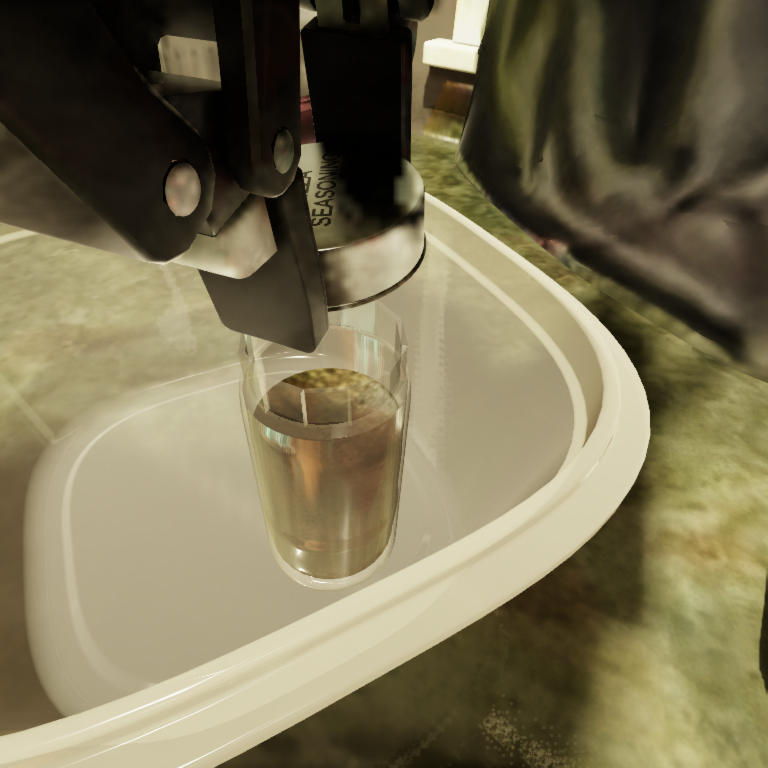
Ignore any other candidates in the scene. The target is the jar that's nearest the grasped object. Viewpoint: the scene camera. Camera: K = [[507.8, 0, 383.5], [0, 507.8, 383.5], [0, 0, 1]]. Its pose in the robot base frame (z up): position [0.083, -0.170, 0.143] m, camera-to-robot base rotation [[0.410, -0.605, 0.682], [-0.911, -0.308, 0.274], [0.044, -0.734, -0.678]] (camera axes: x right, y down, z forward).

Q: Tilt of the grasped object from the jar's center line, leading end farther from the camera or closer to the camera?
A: Farther

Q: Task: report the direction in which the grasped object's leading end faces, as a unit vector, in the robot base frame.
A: [0.16, -0.04, -0.99]

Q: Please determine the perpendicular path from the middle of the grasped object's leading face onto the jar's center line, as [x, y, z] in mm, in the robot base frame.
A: [-13.0, -5.8, 0.0]

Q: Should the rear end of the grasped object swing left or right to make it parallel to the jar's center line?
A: Right

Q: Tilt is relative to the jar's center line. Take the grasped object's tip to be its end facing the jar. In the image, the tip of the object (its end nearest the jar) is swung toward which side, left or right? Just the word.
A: right

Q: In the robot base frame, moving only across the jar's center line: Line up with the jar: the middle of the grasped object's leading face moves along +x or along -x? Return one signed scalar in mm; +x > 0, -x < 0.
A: -13

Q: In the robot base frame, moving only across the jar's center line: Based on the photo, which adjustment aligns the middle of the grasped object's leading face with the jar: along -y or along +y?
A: -y

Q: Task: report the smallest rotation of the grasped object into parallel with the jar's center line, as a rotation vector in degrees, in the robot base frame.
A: [2, 9, 0]

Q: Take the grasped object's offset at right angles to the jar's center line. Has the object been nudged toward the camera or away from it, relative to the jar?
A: Away from it

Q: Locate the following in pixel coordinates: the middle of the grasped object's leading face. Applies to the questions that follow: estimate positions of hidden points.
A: [327, 248]

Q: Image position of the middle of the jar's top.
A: [324, 334]

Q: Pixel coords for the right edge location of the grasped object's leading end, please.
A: [425, 237]

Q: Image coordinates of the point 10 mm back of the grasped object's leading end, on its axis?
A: [320, 208]

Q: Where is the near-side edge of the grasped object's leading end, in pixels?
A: [332, 314]

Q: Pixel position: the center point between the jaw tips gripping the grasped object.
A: [328, 261]

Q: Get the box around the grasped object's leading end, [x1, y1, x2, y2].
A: [228, 195, 426, 315]

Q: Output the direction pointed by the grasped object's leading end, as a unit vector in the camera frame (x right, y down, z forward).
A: [0.06, 0.64, 0.77]

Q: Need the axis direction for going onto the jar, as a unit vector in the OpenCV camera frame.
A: [-0.04, 0.73, 0.68]

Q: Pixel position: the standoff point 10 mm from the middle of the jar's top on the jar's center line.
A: [322, 296]

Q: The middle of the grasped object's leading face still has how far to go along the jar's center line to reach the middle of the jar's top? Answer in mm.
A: 14 mm

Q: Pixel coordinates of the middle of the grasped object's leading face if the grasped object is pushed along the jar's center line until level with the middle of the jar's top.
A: [329, 299]
